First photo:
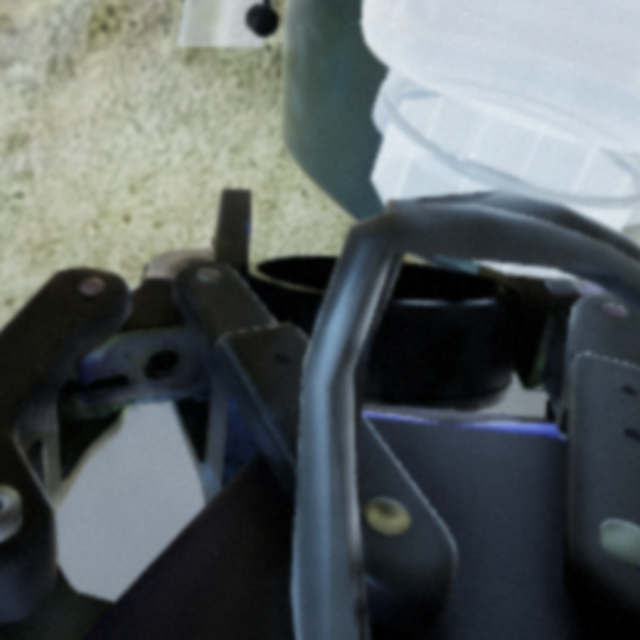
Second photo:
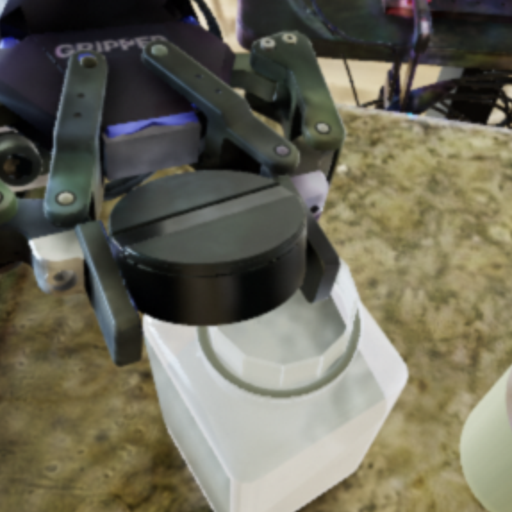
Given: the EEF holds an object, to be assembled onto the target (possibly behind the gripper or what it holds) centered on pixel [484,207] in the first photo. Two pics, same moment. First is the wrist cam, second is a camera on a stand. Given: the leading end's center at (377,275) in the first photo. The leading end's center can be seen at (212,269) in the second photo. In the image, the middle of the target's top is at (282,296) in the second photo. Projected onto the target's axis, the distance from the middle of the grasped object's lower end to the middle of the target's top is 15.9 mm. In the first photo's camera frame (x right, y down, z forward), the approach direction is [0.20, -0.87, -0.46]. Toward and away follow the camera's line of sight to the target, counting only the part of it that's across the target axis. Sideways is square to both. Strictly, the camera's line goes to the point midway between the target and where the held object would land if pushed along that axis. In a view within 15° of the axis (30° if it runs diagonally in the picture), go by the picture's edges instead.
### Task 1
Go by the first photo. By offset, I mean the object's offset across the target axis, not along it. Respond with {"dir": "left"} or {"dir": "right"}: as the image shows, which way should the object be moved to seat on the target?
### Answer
{"dir": "right"}
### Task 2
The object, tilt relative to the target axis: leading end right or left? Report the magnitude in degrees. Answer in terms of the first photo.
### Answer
left, 16.6 degrees
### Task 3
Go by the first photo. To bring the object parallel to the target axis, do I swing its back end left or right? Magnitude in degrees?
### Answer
left, 16.6 degrees
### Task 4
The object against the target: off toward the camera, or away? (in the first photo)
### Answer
toward the camera
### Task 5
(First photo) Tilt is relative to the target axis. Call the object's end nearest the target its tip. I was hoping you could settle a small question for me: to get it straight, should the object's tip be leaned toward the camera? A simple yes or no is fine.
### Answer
Yes
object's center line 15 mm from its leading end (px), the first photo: (372,347)
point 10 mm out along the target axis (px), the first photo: (468,246)
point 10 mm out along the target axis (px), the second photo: (284,281)
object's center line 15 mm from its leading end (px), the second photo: (209,225)
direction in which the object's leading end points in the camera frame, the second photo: [-0.03, 0.85, 0.53]
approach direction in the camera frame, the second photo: [-0.12, 0.51, 0.85]
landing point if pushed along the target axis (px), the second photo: (213,294)
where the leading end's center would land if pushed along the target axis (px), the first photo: (399,211)
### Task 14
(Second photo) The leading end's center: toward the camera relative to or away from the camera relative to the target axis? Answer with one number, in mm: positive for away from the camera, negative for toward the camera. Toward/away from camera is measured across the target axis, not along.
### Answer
-0.3
